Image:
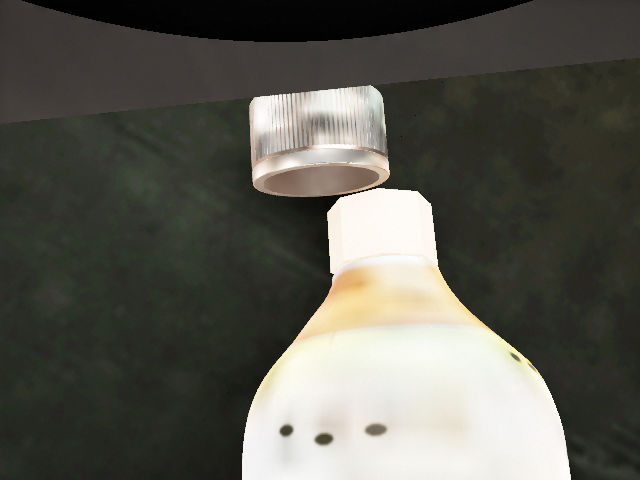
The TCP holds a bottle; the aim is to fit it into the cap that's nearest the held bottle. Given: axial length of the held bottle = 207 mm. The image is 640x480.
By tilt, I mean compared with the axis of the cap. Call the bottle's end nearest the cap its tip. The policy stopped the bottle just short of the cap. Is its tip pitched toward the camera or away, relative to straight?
Its tip is pitched away from the camera.
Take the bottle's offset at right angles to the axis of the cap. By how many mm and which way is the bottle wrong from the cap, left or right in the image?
13.0 mm right
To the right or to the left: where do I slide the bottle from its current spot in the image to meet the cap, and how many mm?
To the left, 13.0 mm
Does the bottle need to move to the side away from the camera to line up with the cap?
No
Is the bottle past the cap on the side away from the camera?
Yes
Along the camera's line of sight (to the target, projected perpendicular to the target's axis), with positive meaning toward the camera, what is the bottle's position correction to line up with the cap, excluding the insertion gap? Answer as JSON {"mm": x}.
{"mm": 12.9}
